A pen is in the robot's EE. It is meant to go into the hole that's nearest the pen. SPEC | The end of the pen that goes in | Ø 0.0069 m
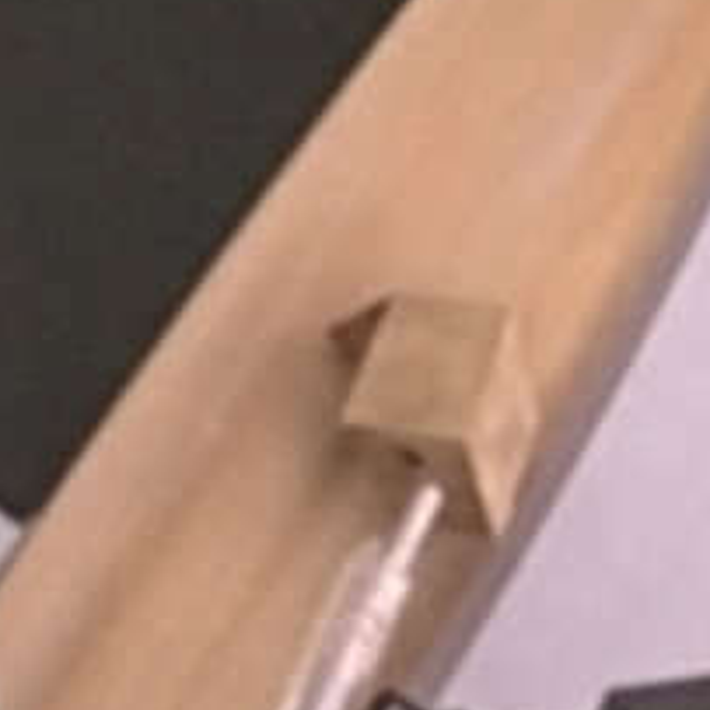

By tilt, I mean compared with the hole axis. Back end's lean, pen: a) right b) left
b
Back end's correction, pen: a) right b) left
a
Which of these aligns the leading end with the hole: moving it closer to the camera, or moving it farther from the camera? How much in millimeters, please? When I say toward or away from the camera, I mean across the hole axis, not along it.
1 mm closer
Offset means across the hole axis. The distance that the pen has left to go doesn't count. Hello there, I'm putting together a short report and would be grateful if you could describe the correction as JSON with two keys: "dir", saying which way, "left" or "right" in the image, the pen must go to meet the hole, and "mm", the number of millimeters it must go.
{"dir": "left", "mm": 8}
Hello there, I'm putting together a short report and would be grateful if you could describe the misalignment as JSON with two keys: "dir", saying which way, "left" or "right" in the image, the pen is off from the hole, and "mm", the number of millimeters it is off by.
{"dir": "right", "mm": 8}
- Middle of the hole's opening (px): x=403, y=455
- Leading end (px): x=434, y=483
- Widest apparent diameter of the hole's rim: 42 px
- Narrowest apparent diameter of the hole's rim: 19 px
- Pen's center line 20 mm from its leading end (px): x=392, y=569
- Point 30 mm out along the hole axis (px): x=351, y=589
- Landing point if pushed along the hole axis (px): x=438, y=471
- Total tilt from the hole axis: 5°
